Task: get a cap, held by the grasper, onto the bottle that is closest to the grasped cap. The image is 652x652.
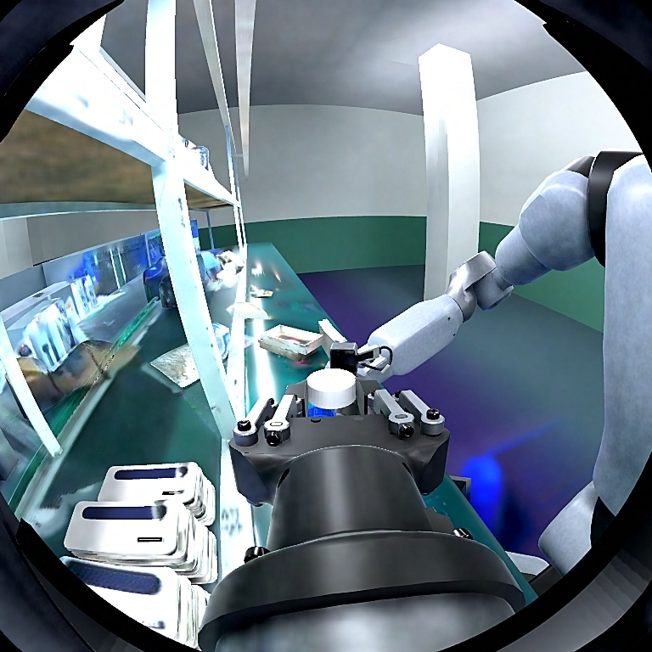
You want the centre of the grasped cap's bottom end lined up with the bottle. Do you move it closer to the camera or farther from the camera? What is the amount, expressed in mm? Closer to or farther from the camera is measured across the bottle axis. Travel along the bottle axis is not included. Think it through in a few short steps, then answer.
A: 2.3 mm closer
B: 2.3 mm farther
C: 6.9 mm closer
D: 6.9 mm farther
Leading end at x=331, y=396, bottle at x=318, y=416
Gap along the axis ≈ 24.4 mm
Pushed straight on, it lands at x=332, y=421
Its miss has a component of 5.3 px closer to the camera
Scale that way ≈ 0.77 px/mm
Offset = 5.3 / 0.77 = 6.9 mm
Answer: D
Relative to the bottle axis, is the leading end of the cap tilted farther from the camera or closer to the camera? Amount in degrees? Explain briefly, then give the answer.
Leading end at x=331, y=396
10 mm back along its center line: x=331, y=384
If it were straight, that would be at x=331, y=385
The difference has a component of 0.6 px farther from the camera
At about 0.73 px/mm, that's 0.6 / 0.73 = 0.8 mm
Its back end leans asin(0.8 / 10) = 5° that way, so its leading end points closer to the camera
Answer: Closer, 5 degrees
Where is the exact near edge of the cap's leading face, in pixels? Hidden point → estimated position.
x=333, y=409
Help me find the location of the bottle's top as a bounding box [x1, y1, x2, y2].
[299, 405, 336, 428]
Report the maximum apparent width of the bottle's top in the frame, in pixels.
37 px
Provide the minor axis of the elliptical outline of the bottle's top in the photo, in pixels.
23 px
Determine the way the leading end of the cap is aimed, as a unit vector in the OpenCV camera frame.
[0.03, 0.96, 0.29]
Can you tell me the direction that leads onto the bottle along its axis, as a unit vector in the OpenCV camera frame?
[0.04, 0.93, 0.37]
